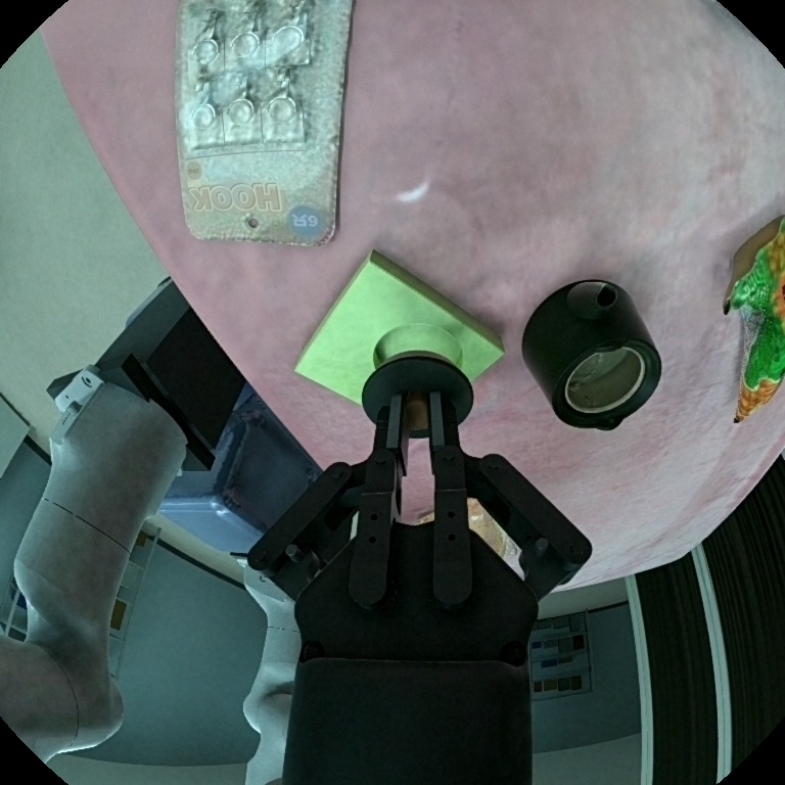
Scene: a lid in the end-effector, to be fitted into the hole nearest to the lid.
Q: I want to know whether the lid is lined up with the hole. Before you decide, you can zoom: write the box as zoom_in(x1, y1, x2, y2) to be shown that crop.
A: zoom_in(310, 220, 520, 430)
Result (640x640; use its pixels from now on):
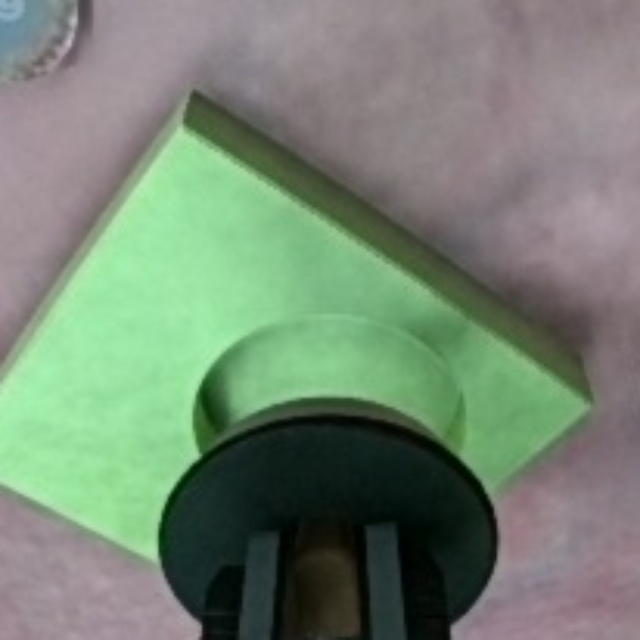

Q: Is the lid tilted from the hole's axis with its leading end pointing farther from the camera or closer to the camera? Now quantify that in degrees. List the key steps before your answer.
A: Leading end at [327, 505]
20 mm back along its center line: [328, 583]
If it were straight, that would be at [326, 586]
The difference has a component of 2.3 px closer to the camera
At about 3.88 px/mm, that's 2.3 / 3.88 = 0.6 mm
Its back end leans asin(0.6 / 20) = 2° that way, so its leading end points farther from the camera
=> 2° farther

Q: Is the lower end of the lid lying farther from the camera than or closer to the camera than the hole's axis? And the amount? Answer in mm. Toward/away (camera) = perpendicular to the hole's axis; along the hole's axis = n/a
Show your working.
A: Leading end at [327, 505], hole at [329, 428]
Gap along the axis ≈ 42.0 mm
Pushed straight in, it lands at [329, 370]
Its miss has a component of 58.4 px closer to the camera
Scale that way ≈ 3.57 px/mm
Offset = 58.4 / 3.57 = 16.4 mm
=> 16.4 mm closer

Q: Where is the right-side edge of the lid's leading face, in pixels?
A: [465, 506]

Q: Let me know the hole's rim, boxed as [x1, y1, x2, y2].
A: [192, 314, 466, 525]

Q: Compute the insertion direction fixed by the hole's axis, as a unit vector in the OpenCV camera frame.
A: [0.06, -0.71, 0.71]

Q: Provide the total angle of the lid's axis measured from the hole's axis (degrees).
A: 2
